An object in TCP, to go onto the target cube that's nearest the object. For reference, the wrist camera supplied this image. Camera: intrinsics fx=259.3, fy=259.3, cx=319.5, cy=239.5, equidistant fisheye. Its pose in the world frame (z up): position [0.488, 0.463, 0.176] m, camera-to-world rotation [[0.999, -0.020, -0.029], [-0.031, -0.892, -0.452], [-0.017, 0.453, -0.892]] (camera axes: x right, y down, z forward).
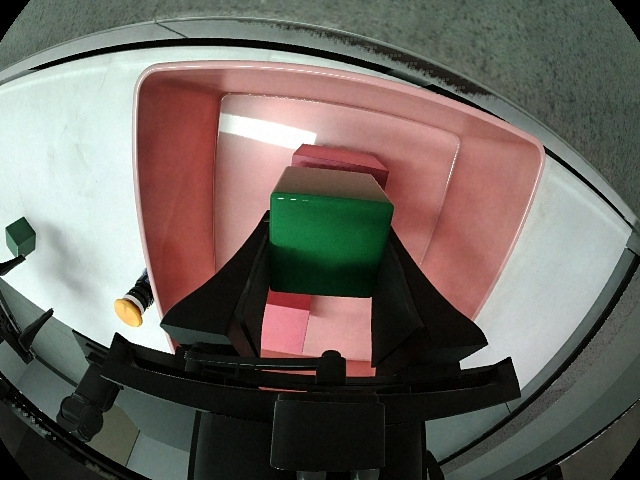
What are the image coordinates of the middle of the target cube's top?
(333, 207)

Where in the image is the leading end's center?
(325, 209)

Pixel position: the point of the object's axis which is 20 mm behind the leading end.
(325, 223)

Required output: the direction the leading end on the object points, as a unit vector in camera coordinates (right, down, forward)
[0.00, -0.48, 0.88]

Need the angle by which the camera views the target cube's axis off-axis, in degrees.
20°

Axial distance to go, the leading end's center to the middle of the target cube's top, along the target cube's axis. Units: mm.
12.1 mm

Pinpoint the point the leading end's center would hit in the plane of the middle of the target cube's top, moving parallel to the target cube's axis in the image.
(325, 202)

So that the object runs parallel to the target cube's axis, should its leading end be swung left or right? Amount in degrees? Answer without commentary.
right, 1°

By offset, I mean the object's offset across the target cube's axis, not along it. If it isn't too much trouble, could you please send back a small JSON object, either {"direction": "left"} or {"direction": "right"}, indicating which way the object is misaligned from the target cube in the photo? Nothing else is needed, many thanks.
{"direction": "left"}

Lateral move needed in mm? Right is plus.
4.9 mm

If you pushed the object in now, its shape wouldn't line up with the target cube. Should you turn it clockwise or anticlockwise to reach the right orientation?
Turn it clockwise.

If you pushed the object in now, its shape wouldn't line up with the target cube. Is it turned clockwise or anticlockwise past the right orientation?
It's turned anticlockwise past it.

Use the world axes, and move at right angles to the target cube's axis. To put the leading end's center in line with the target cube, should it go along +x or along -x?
+x

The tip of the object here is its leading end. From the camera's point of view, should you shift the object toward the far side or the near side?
The far side

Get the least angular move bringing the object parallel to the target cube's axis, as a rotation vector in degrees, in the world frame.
[-2, -1, 0]

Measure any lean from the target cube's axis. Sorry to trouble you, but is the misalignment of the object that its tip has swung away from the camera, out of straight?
No

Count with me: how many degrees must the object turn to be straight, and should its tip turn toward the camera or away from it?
2 degrees, away from the camera.

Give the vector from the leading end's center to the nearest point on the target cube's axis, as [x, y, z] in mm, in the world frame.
[5.0, -3.2, 0.0]

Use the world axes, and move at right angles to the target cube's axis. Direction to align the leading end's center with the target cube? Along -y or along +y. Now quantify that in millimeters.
-y, 3.2 mm
